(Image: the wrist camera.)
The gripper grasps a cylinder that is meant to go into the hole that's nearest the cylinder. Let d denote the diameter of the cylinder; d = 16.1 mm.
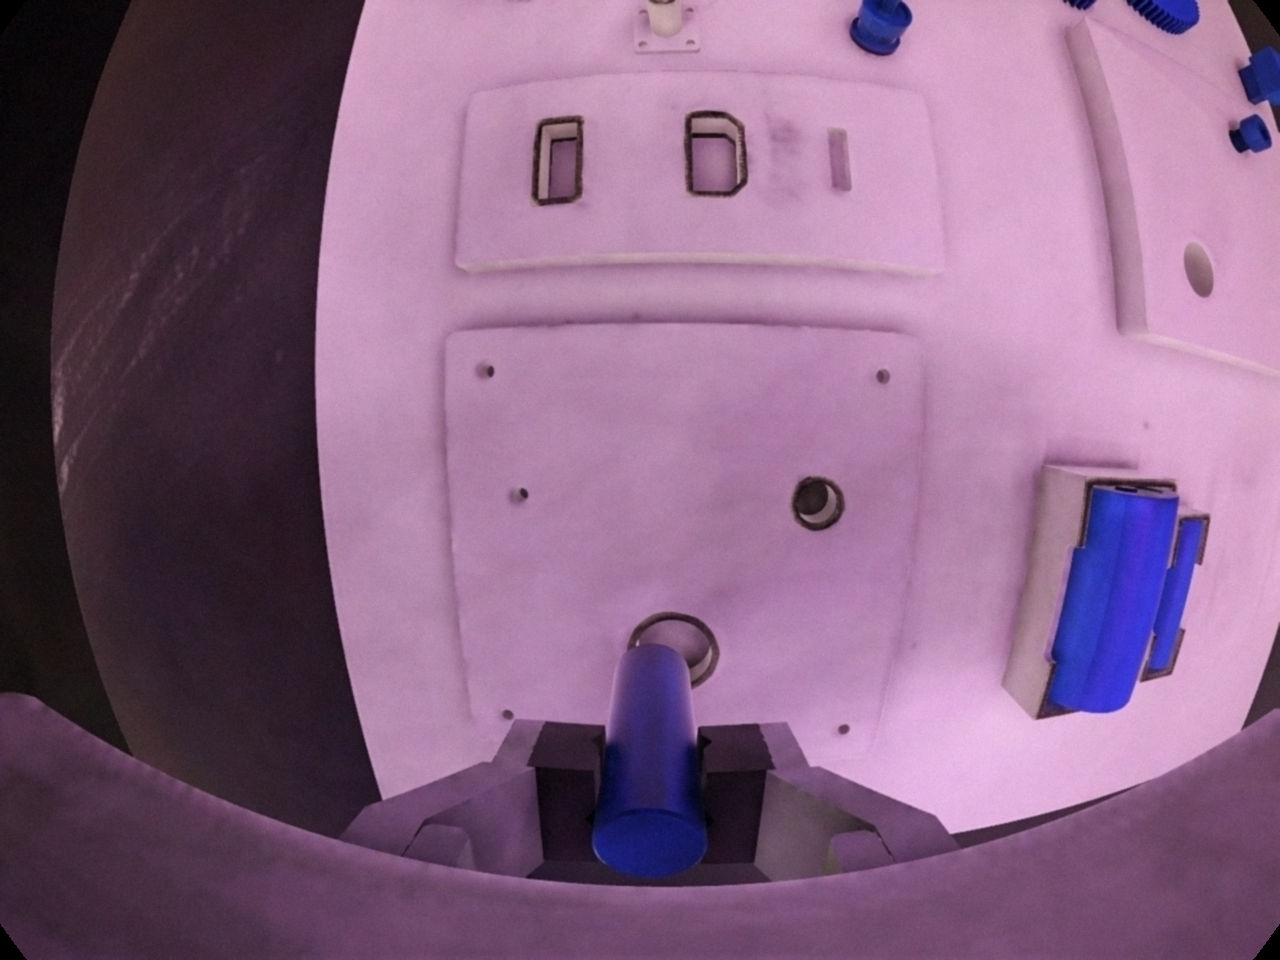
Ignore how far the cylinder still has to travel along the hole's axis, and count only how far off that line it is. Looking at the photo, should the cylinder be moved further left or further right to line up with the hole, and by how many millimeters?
Further right, 4.1 mm
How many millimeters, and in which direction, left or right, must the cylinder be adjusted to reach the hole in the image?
4.1 mm, right
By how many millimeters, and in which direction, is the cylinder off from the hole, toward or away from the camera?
2.3 mm toward the camera
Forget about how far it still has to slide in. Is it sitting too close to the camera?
Yes
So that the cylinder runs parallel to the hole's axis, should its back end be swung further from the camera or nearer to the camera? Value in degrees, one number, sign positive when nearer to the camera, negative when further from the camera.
+0.8
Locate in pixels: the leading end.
[652, 674]
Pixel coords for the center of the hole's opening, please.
[673, 654]
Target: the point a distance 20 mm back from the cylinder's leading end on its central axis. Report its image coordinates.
[651, 729]
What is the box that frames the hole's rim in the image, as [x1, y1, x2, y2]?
[634, 619, 711, 686]
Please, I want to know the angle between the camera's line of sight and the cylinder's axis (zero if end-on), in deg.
31.0°
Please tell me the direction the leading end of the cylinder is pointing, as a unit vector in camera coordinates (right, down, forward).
[0.03, -0.18, 0.98]
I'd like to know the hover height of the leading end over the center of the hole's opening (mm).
15.0 mm
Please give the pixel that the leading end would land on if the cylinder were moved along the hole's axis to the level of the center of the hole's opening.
[657, 644]
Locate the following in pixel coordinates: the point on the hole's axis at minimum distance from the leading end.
[669, 685]
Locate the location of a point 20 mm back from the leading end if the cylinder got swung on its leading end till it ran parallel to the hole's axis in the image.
[642, 727]
